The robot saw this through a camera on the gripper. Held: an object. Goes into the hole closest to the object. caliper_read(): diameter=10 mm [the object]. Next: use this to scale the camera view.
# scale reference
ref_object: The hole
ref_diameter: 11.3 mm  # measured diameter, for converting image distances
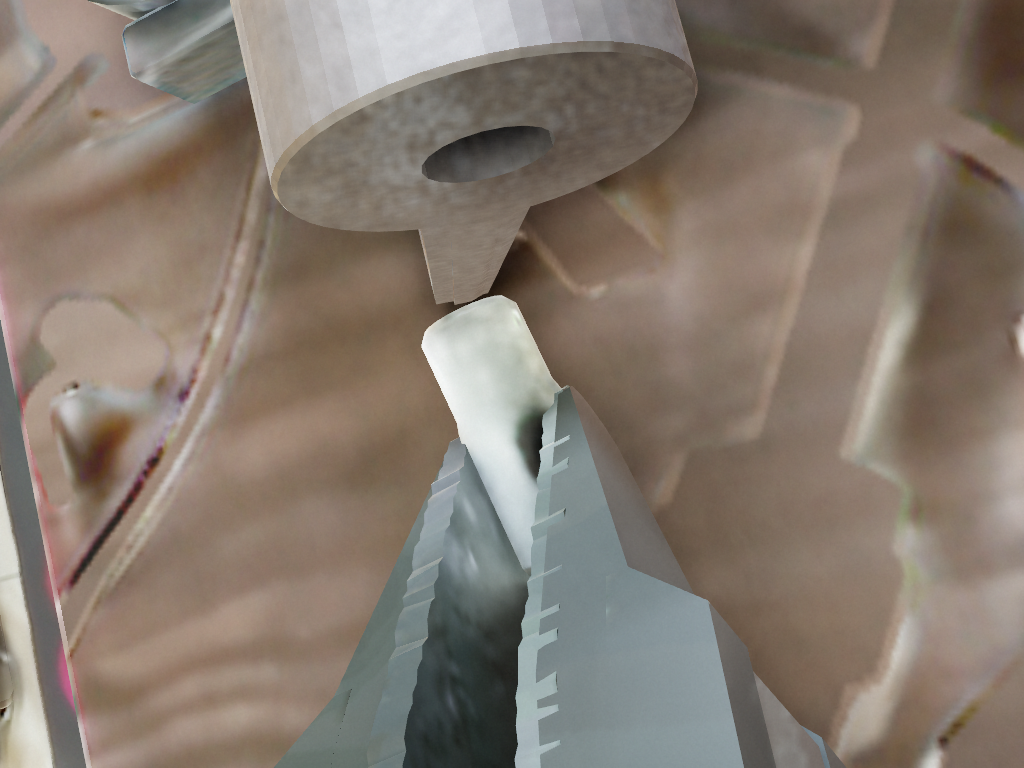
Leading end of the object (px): [464, 315]
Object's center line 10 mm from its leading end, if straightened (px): [492, 428]
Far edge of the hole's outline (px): [492, 177]
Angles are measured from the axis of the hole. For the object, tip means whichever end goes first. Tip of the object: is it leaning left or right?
Left.
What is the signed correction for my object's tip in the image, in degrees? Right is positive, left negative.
11.4°
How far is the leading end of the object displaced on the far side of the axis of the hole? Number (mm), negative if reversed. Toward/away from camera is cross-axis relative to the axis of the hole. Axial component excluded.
4.6
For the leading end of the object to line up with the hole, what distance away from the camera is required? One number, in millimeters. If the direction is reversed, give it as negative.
-4.6
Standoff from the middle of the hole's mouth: 11.7 mm
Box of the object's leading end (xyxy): [417, 291, 511, 339]
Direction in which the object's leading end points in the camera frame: [-0.43, -0.90, 0.12]
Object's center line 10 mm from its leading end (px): [514, 420]
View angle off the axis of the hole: 70.6°
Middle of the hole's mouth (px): [488, 155]
